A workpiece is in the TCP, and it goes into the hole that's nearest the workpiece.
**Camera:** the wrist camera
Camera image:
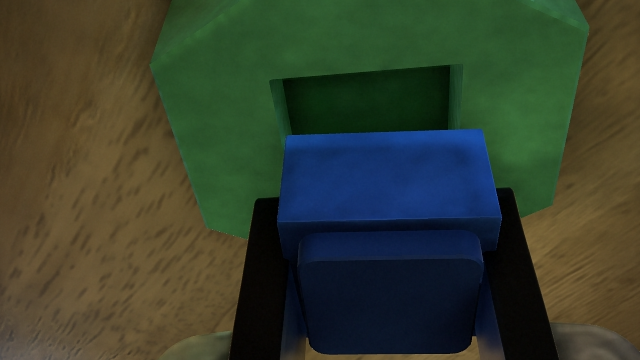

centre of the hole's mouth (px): (370, 143)
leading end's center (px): (383, 197)
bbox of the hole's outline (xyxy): [268, 63, 463, 209]
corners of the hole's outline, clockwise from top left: (268, 79), (463, 63), (456, 198), (294, 209)
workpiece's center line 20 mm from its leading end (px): (387, 289)
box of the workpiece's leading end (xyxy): [285, 127, 483, 254]
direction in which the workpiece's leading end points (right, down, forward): [0.04, -0.71, 0.70]

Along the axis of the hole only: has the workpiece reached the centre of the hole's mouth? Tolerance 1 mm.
no
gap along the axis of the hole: 10.7 mm
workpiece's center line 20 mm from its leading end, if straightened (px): (391, 288)
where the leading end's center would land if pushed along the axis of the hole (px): (380, 157)

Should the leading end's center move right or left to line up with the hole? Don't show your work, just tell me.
left

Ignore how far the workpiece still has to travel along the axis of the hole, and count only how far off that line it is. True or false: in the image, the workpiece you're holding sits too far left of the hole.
False

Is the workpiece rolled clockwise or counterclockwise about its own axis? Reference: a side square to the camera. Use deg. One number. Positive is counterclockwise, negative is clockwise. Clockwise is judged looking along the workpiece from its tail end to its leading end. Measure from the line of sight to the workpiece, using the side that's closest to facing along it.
-1

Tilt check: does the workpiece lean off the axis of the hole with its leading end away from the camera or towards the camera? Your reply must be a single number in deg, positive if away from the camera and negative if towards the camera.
-1

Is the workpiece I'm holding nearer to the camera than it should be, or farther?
It's farther than it should be.

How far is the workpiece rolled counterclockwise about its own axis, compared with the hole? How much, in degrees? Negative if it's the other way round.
-2

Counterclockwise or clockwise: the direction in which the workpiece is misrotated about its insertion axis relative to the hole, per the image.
clockwise
